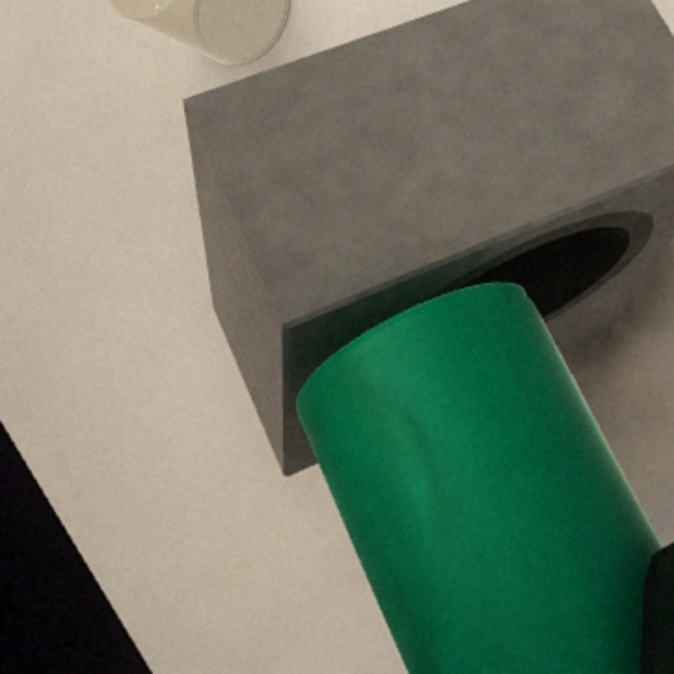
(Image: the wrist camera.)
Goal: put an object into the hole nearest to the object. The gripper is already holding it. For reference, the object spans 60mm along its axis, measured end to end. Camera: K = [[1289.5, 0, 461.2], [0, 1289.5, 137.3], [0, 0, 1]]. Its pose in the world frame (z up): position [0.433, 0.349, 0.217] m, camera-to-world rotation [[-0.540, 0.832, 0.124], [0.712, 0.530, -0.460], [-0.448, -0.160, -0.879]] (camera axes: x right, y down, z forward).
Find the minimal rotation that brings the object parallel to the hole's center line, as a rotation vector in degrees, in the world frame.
[-1, 0, -1]
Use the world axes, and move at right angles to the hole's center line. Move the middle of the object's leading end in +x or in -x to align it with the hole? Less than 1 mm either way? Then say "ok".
-x
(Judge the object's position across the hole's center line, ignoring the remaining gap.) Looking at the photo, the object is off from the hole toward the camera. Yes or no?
Yes
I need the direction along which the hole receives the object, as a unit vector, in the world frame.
[-0.40, -0.92, 0.00]
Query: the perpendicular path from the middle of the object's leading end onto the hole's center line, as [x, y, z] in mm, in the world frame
[-4.3, 1.9, -26.6]
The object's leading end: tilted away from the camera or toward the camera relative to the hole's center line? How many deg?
Away, 1°
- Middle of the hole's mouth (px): [514, 298]
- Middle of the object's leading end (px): [412, 347]
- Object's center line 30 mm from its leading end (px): [527, 585]
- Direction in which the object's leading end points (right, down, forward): [-0.44, -0.81, 0.39]
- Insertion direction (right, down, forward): [-0.44, -0.82, 0.37]
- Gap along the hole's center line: 5.5 mm
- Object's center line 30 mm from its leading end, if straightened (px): [526, 585]
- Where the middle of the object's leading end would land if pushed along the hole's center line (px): [393, 307]
